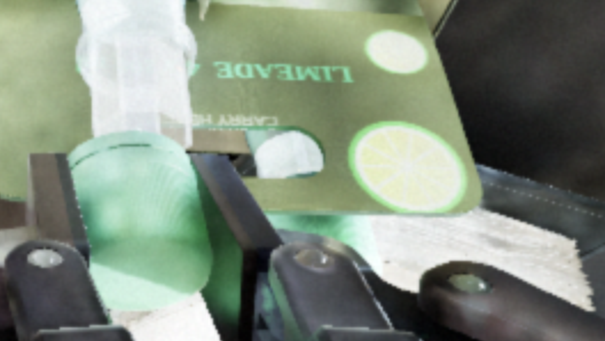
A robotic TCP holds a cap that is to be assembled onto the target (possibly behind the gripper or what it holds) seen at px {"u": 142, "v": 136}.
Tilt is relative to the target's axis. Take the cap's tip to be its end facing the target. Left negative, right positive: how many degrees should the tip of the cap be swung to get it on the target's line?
4°
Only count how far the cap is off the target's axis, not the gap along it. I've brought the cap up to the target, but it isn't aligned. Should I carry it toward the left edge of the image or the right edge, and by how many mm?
The right edge, 4 mm
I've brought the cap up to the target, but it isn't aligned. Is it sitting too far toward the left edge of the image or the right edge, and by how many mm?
The left edge, 4 mm
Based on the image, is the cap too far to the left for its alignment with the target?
Yes
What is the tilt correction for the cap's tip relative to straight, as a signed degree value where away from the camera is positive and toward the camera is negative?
-6°
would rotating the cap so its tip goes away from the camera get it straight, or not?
no
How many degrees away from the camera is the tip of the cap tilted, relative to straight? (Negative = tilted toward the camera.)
6°
